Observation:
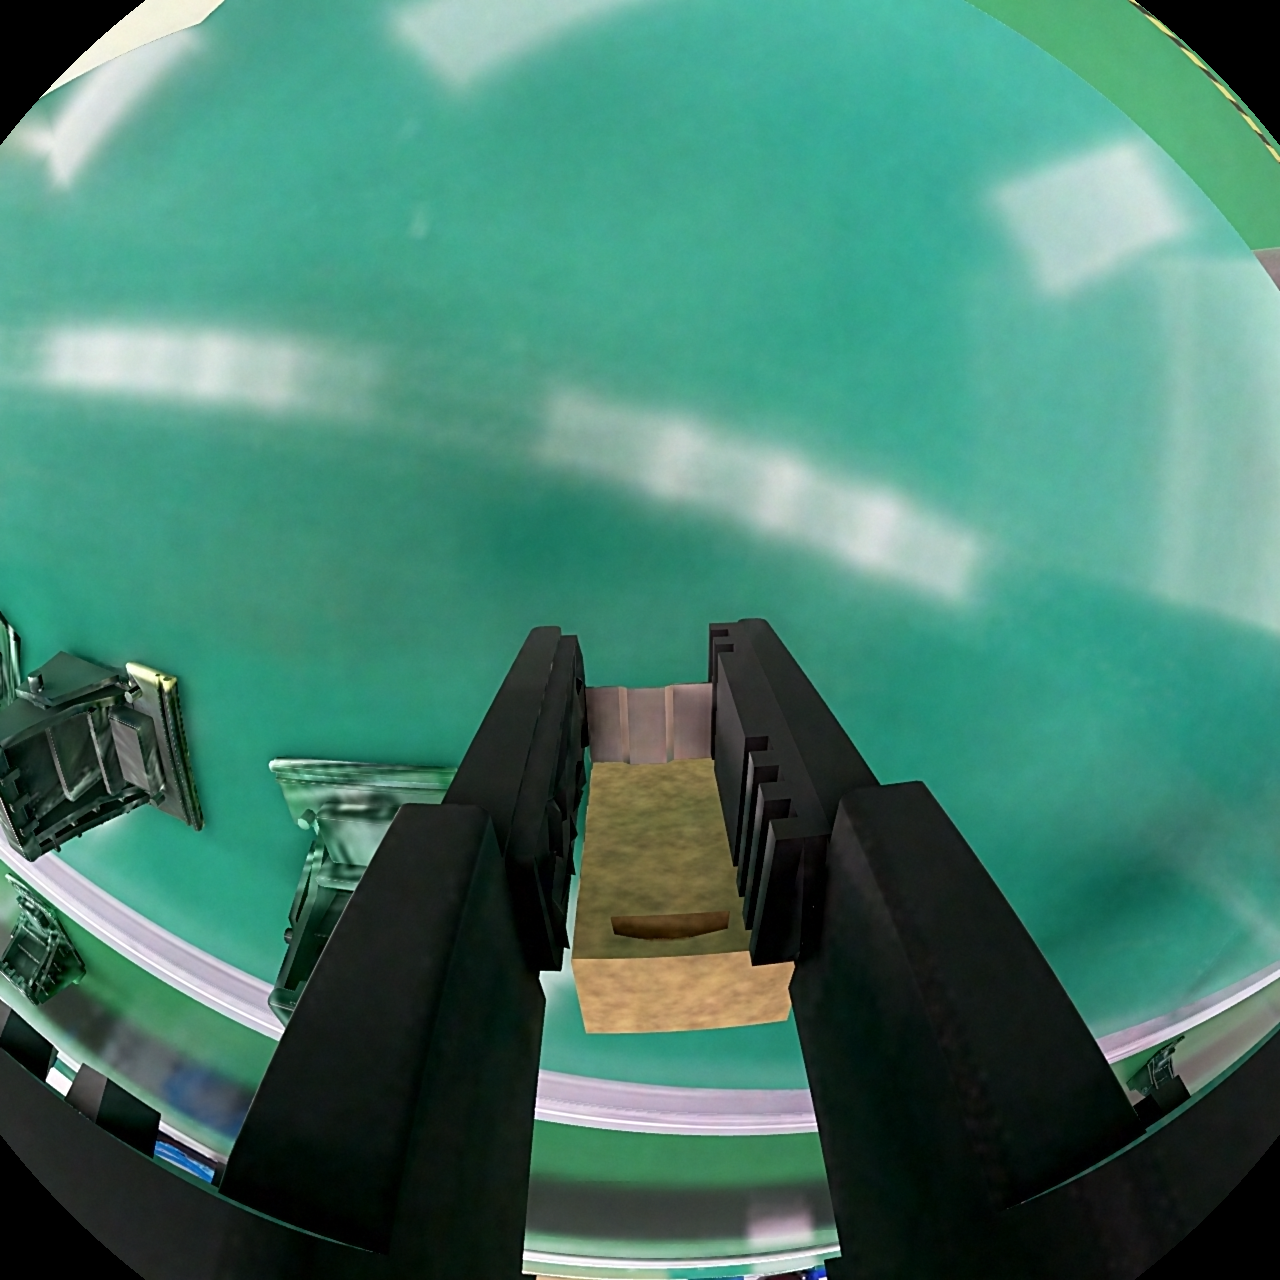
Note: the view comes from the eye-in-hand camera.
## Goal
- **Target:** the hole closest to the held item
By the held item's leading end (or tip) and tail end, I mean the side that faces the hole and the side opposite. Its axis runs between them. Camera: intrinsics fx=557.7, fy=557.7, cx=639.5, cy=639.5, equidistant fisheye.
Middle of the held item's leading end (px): (654, 758)
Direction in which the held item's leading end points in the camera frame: [0.04, 0.97, 0.25]
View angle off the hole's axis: 41 degrees
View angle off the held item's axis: 63 degrees
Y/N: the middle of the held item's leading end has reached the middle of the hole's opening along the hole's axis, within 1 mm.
No
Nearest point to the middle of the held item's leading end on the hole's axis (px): (669, 757)
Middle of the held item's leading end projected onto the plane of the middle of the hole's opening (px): (659, 928)
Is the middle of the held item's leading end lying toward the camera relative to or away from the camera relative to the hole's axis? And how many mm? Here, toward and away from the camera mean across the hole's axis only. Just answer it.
Toward, 0.2 mm
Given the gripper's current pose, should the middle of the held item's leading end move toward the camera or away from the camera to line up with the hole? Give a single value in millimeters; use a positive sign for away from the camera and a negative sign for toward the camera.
0.2
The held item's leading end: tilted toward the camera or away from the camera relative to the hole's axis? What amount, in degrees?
Toward, 5 degrees
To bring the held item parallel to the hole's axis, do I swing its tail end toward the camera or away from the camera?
Toward
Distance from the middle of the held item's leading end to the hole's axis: 1.9 mm
